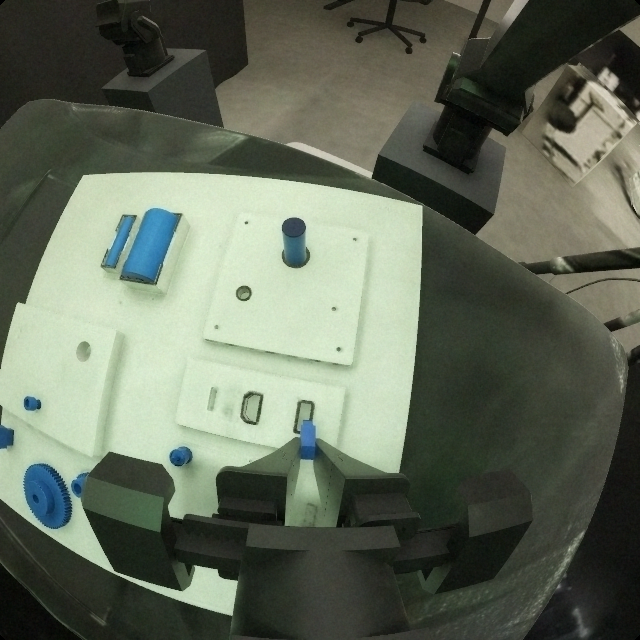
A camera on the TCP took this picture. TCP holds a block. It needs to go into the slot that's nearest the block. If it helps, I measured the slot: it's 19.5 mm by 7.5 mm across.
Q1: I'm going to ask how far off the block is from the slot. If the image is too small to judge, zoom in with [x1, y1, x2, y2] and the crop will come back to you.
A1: [250, 380, 360, 490]
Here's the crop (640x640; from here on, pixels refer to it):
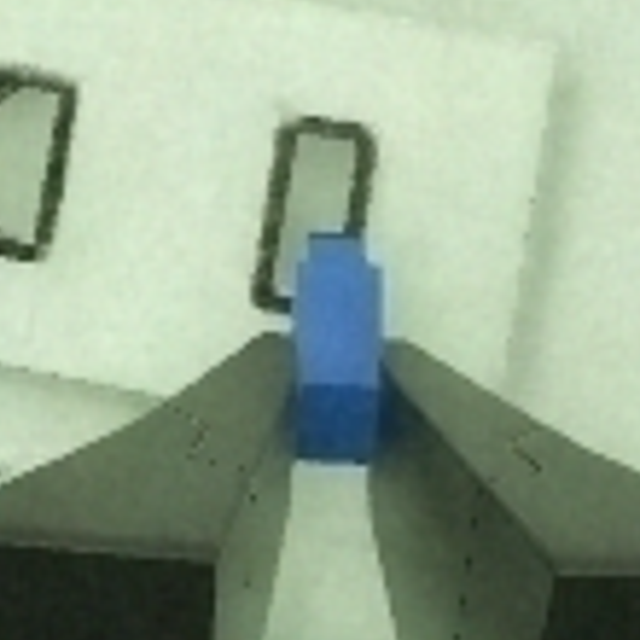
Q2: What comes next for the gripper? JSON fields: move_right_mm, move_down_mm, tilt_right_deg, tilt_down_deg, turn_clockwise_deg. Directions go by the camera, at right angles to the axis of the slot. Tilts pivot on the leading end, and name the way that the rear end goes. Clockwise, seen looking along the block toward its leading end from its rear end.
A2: {"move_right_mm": -1.7, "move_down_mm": -9.8, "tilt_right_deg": -1, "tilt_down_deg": -23, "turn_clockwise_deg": 5}
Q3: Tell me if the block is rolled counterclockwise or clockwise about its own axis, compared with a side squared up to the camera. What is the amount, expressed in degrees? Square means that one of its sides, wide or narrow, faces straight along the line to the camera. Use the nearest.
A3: 7° clockwise
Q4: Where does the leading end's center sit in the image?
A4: [329, 303]
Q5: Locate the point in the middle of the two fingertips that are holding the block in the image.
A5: [342, 363]
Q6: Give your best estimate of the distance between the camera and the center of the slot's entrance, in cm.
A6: 21.4 cm
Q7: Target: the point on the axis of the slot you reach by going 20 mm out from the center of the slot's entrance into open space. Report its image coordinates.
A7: [314, 226]
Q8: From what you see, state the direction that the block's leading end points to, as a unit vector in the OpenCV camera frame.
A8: [-0.07, -0.13, 0.99]
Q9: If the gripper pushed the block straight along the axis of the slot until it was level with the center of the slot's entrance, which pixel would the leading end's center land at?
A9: [329, 300]
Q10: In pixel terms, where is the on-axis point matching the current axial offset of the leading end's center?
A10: [314, 219]
